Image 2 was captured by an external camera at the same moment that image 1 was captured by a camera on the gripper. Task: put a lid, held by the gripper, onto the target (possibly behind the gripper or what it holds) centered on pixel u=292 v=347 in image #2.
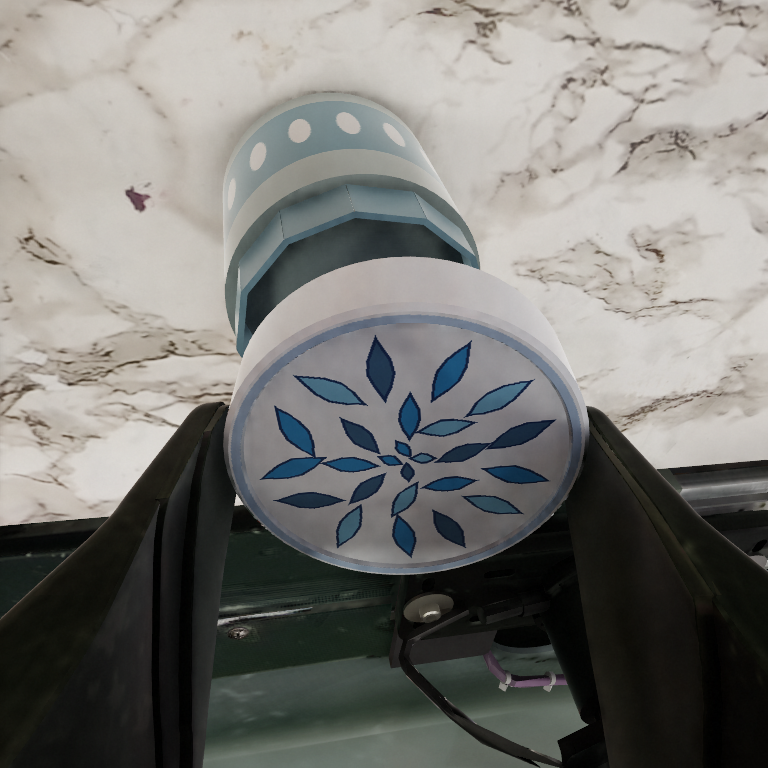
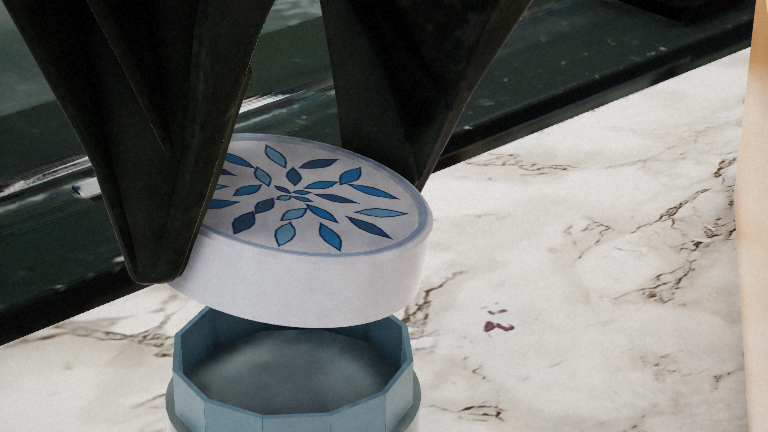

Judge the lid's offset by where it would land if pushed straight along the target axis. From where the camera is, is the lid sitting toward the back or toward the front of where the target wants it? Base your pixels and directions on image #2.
front

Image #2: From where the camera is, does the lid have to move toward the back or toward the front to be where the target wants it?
back

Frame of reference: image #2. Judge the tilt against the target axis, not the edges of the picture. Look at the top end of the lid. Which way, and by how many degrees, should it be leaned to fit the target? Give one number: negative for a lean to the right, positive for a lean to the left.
+10°

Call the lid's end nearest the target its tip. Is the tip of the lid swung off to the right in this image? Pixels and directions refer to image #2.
No.

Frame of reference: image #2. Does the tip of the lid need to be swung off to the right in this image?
Yes.

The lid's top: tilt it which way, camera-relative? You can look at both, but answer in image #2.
Toward the camera.

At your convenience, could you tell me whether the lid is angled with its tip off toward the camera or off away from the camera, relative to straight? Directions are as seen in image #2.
Toward

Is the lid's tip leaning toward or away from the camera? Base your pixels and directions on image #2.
It's leaning toward the camera.

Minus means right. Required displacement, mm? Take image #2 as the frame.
-2 mm

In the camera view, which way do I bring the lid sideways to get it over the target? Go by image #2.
To the right

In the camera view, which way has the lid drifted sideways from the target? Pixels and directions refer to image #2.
To the left
